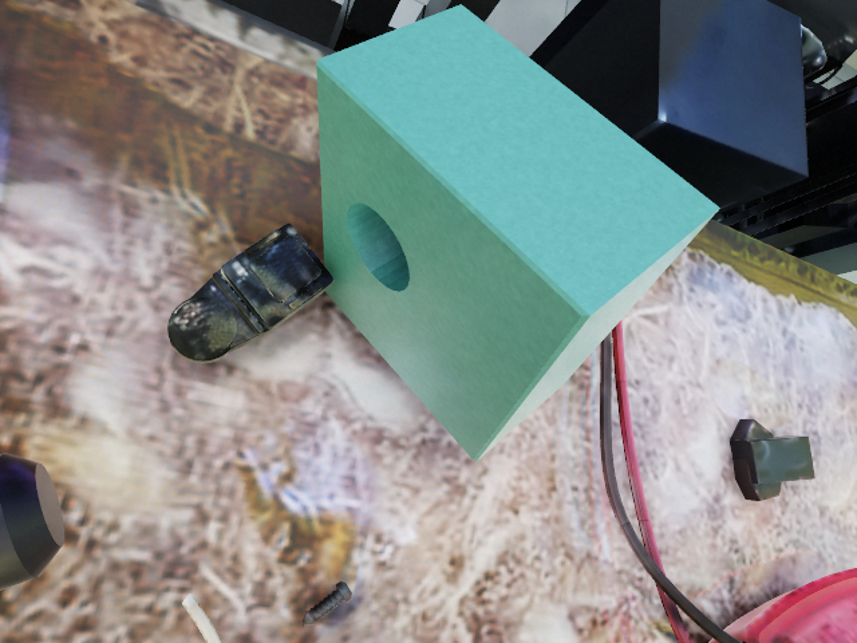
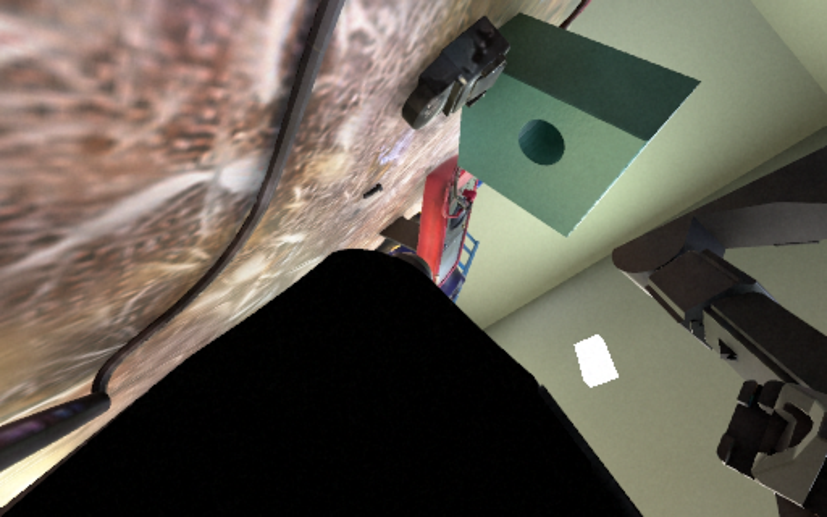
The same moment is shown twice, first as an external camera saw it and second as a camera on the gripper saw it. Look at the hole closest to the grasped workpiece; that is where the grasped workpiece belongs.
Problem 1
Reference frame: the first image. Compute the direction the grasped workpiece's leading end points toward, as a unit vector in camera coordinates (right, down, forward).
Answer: [0.85, -0.26, 0.45]
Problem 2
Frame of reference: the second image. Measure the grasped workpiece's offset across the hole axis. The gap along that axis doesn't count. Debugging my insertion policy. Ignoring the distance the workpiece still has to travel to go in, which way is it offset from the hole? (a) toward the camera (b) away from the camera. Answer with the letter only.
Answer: b
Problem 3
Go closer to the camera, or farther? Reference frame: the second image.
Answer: Closer.
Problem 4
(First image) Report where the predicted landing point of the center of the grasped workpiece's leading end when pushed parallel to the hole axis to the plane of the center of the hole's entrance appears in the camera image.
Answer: (401, 280)
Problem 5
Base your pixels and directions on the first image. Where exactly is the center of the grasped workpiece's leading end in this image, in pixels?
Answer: (50, 504)
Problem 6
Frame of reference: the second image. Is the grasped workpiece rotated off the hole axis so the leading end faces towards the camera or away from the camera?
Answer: away
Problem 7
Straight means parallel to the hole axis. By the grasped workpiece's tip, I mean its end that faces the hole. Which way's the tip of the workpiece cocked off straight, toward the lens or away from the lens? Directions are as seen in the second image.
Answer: Away
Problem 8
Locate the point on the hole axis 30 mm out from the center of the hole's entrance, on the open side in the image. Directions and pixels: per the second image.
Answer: (493, 188)
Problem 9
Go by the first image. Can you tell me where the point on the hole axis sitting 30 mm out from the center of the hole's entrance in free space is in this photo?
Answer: (252, 322)
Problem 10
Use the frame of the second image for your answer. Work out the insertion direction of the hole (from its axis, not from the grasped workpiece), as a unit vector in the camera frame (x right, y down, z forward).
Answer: [0.70, -0.67, 0.23]
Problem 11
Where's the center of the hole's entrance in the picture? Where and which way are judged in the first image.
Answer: (377, 248)
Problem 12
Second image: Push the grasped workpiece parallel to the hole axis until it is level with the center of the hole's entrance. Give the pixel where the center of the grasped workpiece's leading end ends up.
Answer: (530, 156)
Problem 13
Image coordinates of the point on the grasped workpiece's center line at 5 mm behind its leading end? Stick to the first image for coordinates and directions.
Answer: (12, 517)
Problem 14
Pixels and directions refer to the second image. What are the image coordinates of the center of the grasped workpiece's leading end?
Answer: (417, 266)
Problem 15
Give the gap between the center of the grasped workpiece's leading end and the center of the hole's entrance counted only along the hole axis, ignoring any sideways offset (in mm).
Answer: 71.1
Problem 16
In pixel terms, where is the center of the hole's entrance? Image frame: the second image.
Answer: (540, 143)
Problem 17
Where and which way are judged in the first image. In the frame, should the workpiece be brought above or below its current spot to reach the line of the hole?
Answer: Above
